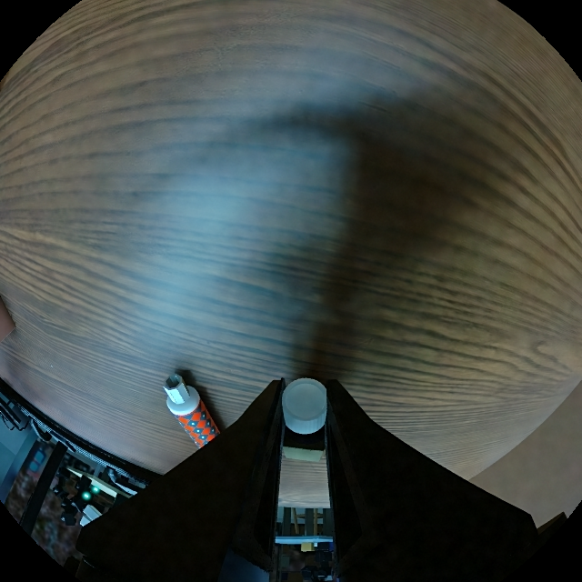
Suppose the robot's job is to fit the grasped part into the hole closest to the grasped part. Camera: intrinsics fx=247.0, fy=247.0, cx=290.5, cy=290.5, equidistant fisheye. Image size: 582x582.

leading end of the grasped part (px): [304, 412]
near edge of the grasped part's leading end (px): [303, 434]
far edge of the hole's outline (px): [307, 397]
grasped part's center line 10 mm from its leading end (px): [305, 405]
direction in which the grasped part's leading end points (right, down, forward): [0.04, 0.69, 0.72]
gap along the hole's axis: 6.0 mm
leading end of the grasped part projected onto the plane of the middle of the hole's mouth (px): [304, 417]
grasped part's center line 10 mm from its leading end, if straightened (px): [305, 403]
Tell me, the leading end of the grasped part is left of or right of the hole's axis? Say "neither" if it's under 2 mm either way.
neither
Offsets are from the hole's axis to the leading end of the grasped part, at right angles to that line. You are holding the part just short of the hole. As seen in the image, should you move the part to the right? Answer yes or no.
Yes
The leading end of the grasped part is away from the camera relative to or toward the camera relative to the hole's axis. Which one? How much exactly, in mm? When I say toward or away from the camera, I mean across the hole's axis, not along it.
away, 0.2 mm
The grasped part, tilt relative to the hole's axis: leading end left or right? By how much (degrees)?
0°
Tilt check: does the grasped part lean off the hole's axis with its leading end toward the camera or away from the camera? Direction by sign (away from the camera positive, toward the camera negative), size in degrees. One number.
5
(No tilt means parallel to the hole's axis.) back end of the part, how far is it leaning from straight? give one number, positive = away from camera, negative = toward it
-5°
